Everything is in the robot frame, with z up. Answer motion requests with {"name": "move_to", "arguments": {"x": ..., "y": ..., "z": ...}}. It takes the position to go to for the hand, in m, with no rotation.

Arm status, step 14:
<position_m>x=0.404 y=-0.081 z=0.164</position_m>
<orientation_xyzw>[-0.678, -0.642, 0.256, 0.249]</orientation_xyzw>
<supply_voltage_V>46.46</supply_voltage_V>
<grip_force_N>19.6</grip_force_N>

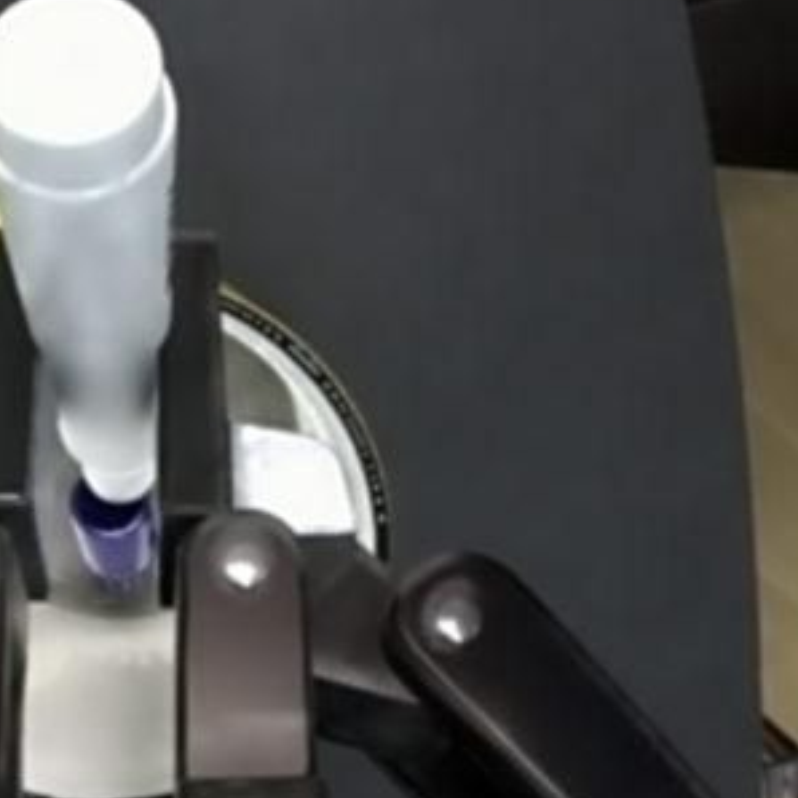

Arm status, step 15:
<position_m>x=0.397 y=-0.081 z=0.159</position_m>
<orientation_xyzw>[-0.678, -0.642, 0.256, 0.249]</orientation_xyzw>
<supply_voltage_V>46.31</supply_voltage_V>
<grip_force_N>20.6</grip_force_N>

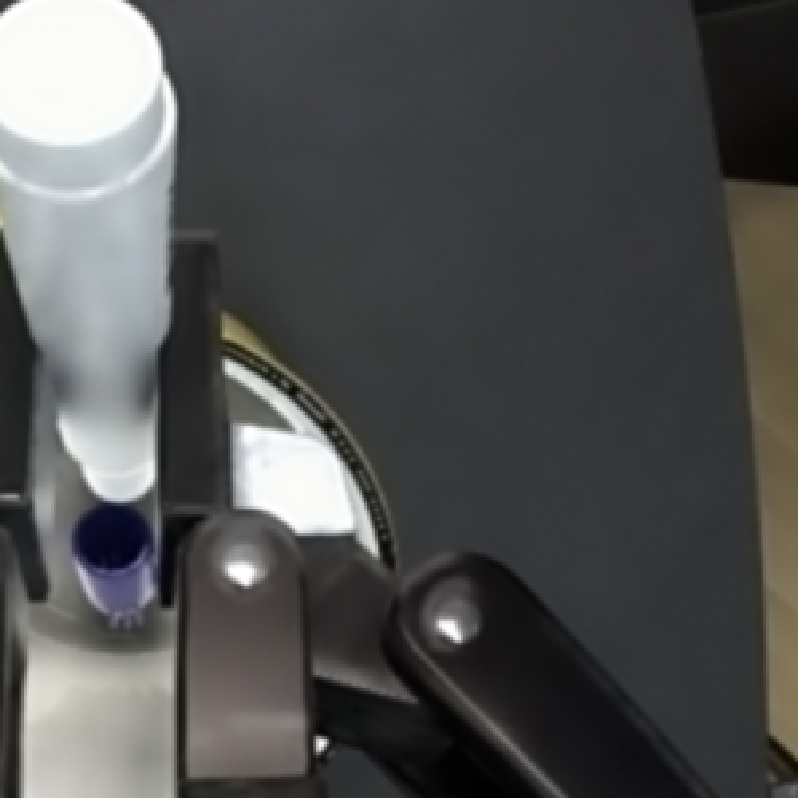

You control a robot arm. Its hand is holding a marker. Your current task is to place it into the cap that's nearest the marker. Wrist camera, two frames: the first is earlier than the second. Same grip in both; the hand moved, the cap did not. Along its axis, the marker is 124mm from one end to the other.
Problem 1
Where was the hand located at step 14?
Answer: x=0.404 y=-0.081 z=0.164
